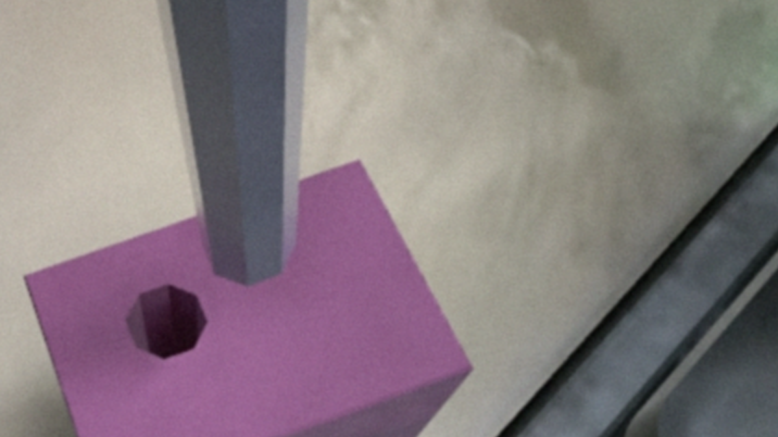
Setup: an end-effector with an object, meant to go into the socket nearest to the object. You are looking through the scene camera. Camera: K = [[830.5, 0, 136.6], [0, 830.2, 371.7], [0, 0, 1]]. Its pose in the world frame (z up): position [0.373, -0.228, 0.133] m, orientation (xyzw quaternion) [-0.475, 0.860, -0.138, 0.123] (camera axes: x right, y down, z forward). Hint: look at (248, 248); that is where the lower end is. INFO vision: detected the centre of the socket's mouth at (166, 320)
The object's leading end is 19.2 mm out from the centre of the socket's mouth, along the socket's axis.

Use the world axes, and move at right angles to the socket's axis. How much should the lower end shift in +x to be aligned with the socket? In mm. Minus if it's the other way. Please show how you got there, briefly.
Move right ≈ -7.4 mm, along [-0.53, -0.85, 0.00]
Move away from the camera ≈ 2.6 mm, along [0.85, -0.53, 0.00]
x: -7.4 × -0.53 + 2.6 × 0.85 = 6.1 mm
Answer: 6.1
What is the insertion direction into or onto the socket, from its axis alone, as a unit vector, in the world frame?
[0.00, 0.00, -1.00]
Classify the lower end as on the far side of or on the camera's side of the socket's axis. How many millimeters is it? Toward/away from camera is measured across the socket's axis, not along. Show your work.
Lower end at (248, 248), socket at (166, 320)
Gap along the axis ≈ 19.2 mm
Pushed straight in, it lands at (240, 343)
Its miss has a component of 23.6 px towards the camera
Scale that way ≈ 9.12 px/mm
Offset = 23.6 / 9.12 = 2.6 mm
Answer: 2.6 mm to the camera's side
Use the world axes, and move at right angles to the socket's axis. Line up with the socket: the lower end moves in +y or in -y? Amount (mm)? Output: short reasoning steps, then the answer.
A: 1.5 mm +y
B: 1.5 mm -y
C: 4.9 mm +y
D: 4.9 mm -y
Move right ≈ -7.4 mm, along [-0.53, -0.85, 0.00]
Move away from the camera ≈ 2.6 mm, along [0.85, -0.53, 0.00]
y: -7.4 × -0.85 + 2.6 × -0.53 = 4.9 mm
Answer: C
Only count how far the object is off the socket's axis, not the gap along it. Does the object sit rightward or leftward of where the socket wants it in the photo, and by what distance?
Rightward, 7.4 mm
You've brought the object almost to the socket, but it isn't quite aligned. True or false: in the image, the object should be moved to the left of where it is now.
True
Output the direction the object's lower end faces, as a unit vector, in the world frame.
[0.00, -0.09, -1.00]
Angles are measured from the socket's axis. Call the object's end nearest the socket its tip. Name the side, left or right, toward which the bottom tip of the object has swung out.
right
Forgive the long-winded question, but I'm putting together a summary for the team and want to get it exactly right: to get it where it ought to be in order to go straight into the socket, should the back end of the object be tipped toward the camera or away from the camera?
Away
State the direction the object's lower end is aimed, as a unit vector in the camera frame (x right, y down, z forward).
[0.16, 0.30, 0.94]
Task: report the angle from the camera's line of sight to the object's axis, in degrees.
26
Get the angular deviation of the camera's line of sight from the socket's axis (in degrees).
24
